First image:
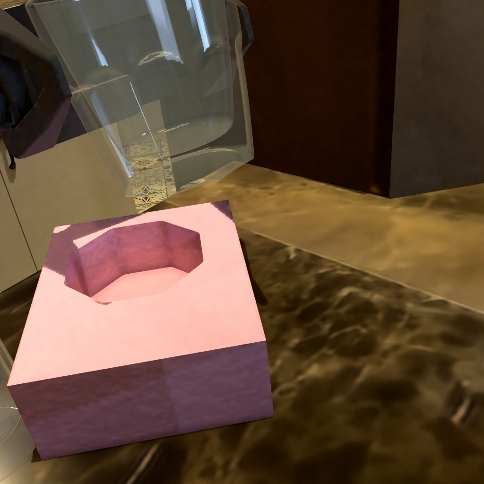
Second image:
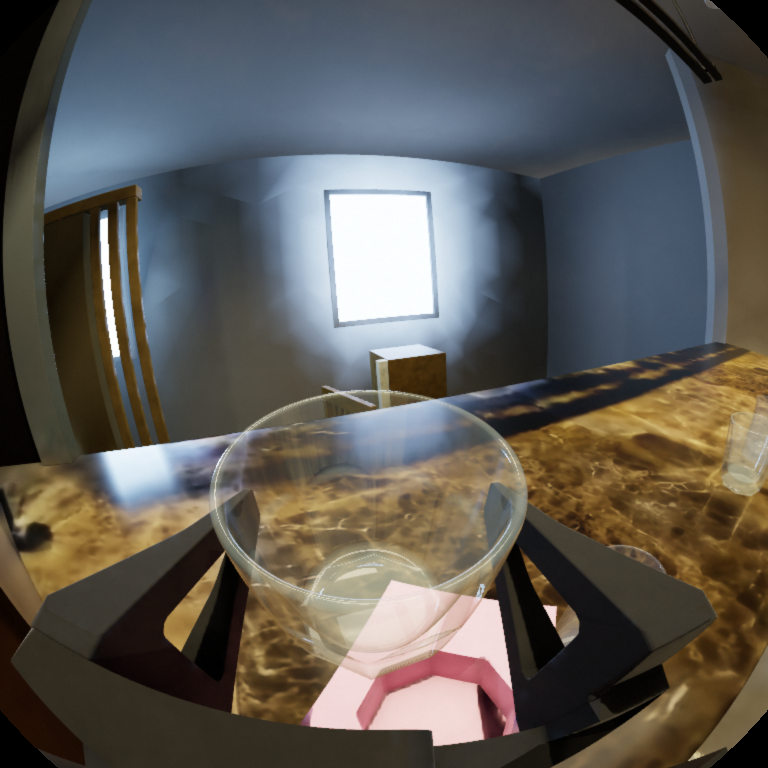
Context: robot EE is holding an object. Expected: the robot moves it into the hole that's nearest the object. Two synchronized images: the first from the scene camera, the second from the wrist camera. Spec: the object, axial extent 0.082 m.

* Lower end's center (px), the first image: [189, 171]
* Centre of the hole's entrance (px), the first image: [135, 257]
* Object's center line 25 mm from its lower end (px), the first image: [171, 117]
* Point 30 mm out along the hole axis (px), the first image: [122, 206]
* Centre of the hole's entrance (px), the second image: [438, 711]
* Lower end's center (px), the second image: [372, 610]
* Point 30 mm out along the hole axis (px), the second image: [441, 687]
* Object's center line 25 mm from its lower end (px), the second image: [371, 581]
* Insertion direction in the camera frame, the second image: [0.07, 0.96, 0.27]
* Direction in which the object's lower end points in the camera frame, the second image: [-0.01, 0.90, 0.44]
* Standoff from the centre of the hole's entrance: 50.7 mm
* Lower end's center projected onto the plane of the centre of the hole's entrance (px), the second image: [381, 665]
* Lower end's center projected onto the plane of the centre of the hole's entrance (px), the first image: [204, 263]

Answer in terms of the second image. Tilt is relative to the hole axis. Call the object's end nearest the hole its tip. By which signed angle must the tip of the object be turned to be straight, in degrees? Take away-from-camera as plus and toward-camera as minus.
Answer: -11°

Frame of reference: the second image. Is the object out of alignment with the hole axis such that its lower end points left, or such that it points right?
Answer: Left

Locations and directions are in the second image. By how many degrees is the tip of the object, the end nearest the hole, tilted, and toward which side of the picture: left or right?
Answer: 4° to the left

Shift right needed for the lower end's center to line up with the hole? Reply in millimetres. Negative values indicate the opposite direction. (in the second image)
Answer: 25.7

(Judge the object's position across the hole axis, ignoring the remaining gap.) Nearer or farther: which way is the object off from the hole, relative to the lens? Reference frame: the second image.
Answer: Farther

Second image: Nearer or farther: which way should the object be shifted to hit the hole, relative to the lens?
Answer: Nearer
